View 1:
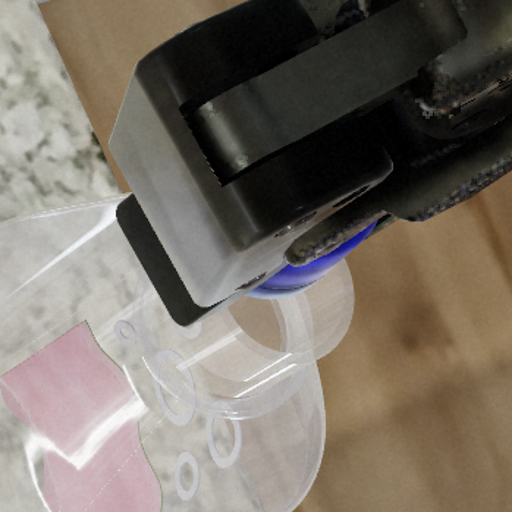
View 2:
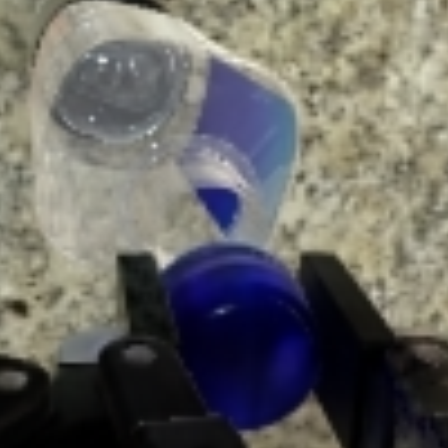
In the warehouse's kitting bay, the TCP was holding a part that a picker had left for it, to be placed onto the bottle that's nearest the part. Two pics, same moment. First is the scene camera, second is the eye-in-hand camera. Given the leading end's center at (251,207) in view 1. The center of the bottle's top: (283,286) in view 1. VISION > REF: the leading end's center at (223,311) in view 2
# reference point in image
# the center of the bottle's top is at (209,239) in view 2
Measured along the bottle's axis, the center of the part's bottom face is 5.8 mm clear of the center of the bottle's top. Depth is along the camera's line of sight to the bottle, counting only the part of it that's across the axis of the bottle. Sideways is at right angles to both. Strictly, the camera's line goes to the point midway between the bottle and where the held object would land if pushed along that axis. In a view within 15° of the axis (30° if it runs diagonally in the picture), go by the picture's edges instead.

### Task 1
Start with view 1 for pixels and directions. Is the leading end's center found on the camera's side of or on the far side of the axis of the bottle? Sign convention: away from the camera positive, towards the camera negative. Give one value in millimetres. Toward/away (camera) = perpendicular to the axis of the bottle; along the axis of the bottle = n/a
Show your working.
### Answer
View 1: leading end at (251,207), bottle at (283,286)
View 2: leading end at (223,311), bottle at (209,239)
Let g be the gap along the axis, d the offset away from view 1's camera, and s the offset downward in view 1
s ≈ -12.9 mm
In view 1 it looks 2.5 mm out along the axis: 0.54 g + 0.84 d + 0.02 s = 2.5
In view 2 it looks 13.3 mm out along the axis: 0.41 g - 0.38 d - 0.83 s = 13.3
Solving: g = 5.9 mm, d = -0.5 mm
Final answer: -0.5

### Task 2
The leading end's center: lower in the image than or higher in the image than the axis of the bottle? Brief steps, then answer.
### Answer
Leading end at (251,207), bottle at (283,286)
Gap along the axis ≈ 5.8 mm
Pushed straight on, it lands at (234,219)
Its miss has a component of 82.6 px up in the image
Scale that way ≈ 6.4 px/mm
Offset = 82.6 / 6.4 = 12.9 mm
Final answer: Higher

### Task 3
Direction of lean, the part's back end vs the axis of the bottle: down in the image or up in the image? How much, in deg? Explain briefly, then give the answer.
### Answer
Leading end at (251,207)
10 mm back along its center line: (280,182)
If it were straight, that would be at (280,187)
The difference has a component of 4.1 px up in the image
At about 6.57 px/mm, that's 4.1 / 6.57 = 0.6 mm
Its back end leans asin(0.6 / 10) = 3° that way, so its leading end points down in the image
Final answer: 3° up

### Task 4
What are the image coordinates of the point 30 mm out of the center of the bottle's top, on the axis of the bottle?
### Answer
(374,227)

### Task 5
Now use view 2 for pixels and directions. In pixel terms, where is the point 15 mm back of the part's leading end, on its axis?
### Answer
(238,354)

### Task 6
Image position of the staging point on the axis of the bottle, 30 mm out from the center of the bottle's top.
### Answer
(248,305)

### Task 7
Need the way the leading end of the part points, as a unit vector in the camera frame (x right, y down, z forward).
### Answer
[-0.04, -0.31, 0.95]

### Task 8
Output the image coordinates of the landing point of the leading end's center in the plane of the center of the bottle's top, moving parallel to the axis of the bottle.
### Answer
(216,299)

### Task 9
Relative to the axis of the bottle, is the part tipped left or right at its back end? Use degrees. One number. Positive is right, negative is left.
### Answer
-4

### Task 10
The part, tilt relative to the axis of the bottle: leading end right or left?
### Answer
Right
